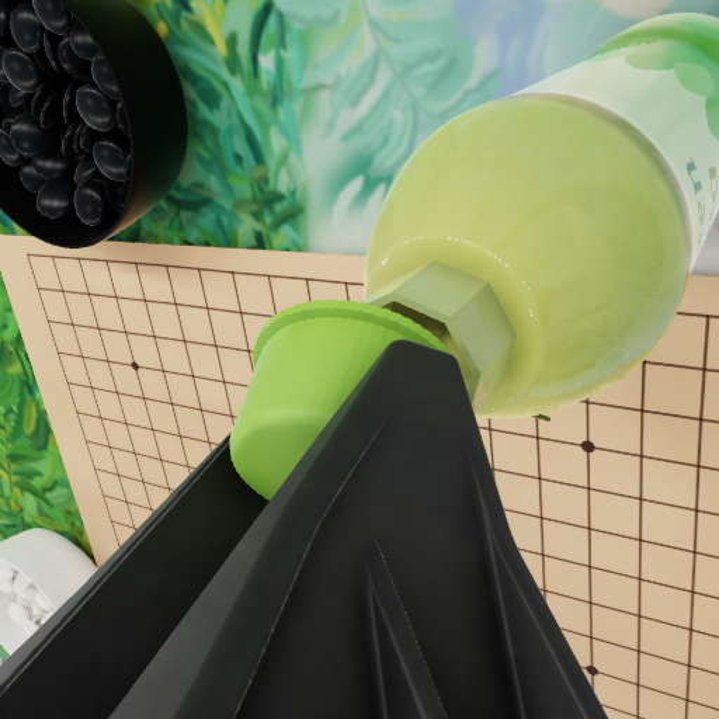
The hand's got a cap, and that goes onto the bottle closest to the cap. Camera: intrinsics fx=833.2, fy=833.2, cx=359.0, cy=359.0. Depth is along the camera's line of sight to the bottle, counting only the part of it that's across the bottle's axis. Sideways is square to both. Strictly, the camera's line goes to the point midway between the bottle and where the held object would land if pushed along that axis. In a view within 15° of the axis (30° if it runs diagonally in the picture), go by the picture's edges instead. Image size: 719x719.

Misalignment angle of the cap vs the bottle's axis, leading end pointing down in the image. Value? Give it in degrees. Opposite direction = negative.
-27
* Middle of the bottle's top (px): [406, 368]
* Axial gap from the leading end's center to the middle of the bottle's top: 9.9 mm
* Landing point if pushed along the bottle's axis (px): [388, 347]
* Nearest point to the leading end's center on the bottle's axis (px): [376, 395]
